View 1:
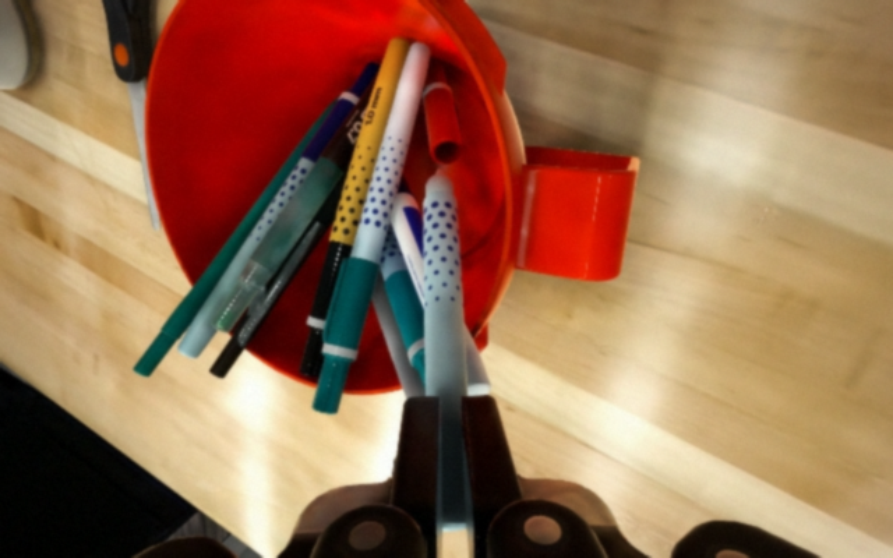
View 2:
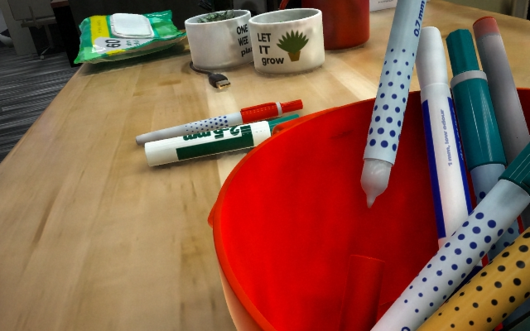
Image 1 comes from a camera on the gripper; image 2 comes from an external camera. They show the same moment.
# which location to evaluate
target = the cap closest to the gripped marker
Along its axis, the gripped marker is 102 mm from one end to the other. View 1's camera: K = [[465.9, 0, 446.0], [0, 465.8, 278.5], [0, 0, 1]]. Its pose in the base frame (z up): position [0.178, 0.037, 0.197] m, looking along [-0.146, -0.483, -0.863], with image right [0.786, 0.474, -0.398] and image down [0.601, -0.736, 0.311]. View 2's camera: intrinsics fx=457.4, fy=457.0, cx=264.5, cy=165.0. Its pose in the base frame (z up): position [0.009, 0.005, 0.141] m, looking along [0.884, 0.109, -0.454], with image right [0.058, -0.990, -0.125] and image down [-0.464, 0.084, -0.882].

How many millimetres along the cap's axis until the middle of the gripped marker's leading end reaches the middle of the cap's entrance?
15.1 mm

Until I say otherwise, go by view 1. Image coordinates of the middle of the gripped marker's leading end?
[439, 169]

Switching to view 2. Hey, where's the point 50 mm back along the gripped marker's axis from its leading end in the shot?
[398, 62]

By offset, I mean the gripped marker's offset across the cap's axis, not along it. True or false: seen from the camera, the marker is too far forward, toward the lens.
True

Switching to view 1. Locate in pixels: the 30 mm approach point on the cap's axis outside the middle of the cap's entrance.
[458, 215]

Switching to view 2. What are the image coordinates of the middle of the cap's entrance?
[367, 258]

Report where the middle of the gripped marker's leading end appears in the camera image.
[368, 207]

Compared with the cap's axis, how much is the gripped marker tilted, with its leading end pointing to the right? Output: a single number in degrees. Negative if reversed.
-2.2

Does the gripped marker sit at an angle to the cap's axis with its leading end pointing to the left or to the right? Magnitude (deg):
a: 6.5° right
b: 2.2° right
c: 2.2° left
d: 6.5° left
c

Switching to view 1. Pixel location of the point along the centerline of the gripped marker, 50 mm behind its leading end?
[443, 301]

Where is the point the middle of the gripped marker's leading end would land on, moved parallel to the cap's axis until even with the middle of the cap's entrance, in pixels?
[434, 139]

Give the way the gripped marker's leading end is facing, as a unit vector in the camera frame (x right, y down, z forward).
[-0.03, -0.81, 0.59]

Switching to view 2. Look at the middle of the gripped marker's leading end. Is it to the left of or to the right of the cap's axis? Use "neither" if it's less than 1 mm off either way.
left

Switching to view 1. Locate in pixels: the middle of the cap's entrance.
[447, 152]

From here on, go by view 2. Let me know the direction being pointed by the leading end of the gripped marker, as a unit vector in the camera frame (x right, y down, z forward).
[-0.24, 0.96, -0.16]

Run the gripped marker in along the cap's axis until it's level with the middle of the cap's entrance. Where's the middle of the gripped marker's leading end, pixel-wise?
[360, 255]

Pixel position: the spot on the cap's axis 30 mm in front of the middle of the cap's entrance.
[381, 170]

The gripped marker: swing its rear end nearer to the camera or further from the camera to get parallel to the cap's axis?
further

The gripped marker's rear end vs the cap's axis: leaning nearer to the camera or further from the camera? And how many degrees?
nearer, 3.9°
